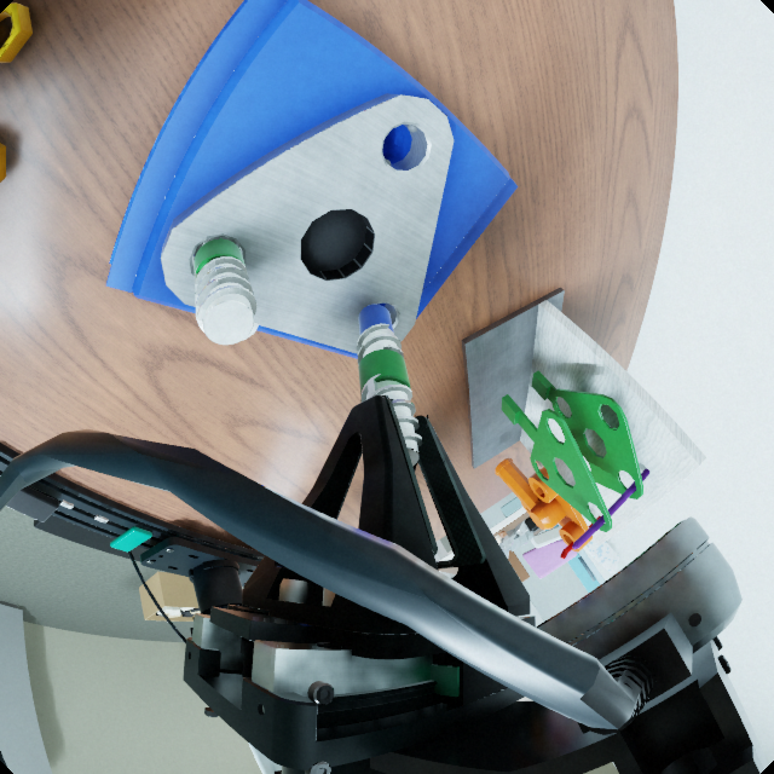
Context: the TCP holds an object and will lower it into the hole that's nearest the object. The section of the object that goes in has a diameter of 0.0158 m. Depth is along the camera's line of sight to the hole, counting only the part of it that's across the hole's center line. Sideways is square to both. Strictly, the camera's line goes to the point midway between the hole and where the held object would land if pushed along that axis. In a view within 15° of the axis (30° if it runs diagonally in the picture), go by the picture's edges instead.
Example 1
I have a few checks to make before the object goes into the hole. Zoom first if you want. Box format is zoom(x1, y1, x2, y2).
zoom(310, 240, 470, 400)
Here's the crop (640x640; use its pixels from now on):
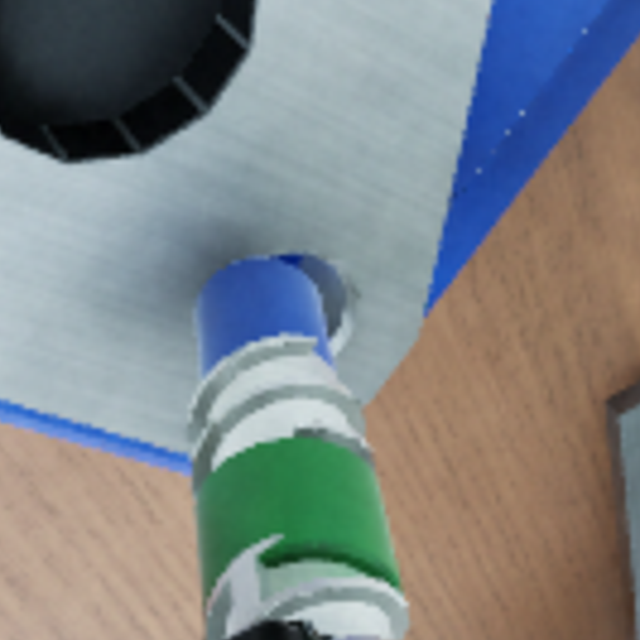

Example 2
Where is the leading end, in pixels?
[255, 297]

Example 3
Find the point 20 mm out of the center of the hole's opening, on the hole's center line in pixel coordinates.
[346, 413]

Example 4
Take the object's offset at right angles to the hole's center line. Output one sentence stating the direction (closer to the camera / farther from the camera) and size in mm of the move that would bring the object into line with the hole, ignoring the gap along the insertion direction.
Move it 10.1 mm farther from the camera.

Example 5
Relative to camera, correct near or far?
Far

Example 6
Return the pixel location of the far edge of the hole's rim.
[314, 371]

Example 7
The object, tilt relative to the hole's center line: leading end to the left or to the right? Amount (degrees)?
right, 16°

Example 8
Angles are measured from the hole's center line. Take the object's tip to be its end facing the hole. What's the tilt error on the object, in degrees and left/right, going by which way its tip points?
16° right

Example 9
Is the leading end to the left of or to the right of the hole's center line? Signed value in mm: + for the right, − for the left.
-0.3

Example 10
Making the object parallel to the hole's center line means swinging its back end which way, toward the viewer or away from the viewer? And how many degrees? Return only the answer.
away, 10°

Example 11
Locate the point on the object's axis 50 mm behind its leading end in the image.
[299, 582]

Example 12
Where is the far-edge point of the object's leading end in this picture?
[281, 336]

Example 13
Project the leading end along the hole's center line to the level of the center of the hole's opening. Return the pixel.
[242, 280]

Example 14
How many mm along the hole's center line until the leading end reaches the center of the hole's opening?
4.1 mm

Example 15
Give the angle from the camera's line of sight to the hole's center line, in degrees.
44°

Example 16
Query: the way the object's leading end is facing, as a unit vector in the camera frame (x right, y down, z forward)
[-0.11, -0.72, 0.69]

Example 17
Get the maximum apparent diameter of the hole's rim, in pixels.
167 px

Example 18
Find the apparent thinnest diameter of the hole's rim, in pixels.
120 px

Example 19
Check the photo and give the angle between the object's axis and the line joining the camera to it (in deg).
35°

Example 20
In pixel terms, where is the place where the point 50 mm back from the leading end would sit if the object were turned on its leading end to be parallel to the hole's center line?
[450, 558]
